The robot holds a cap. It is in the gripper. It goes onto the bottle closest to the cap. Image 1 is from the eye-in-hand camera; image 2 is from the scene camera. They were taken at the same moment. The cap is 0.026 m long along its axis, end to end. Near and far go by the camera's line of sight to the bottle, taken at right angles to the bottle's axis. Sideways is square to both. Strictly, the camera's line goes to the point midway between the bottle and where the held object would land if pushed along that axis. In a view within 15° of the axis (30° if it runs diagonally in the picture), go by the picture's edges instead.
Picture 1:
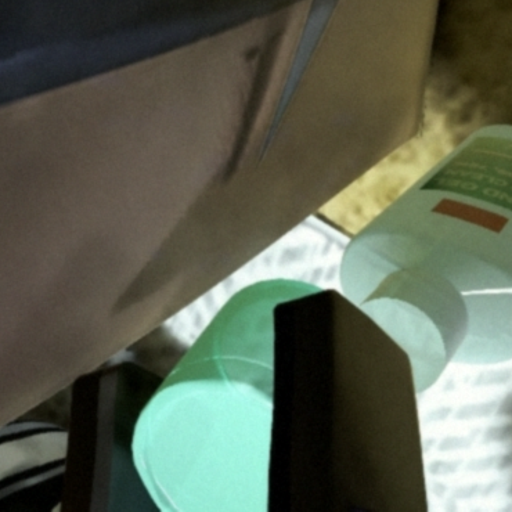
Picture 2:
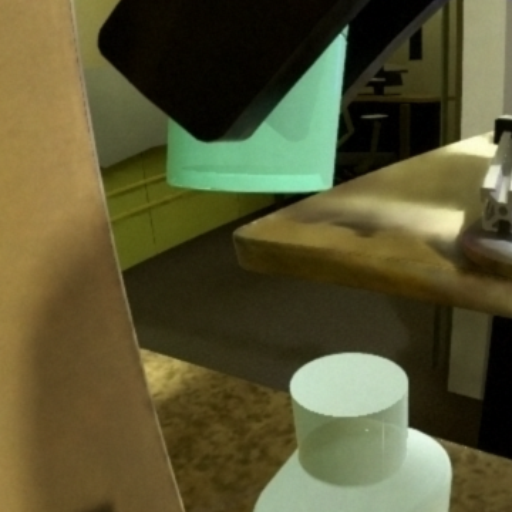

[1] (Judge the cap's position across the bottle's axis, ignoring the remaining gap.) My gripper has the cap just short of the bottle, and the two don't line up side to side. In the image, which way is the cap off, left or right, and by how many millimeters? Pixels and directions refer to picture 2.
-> Left, 12 mm
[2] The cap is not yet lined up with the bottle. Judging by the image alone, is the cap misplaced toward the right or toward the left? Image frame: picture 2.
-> Toward the left
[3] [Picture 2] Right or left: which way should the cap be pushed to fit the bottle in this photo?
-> It should be pushed to the right.
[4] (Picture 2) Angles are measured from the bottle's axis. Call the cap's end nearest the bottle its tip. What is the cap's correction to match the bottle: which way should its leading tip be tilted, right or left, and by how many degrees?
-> Right, 8 degrees
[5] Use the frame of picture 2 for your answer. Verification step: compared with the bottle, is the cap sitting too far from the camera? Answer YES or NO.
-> YES
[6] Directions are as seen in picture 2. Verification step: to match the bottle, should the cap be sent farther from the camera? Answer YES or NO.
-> NO
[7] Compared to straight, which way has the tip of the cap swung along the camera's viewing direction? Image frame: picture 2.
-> Toward the camera
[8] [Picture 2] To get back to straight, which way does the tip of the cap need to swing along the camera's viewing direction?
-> Away from the camera
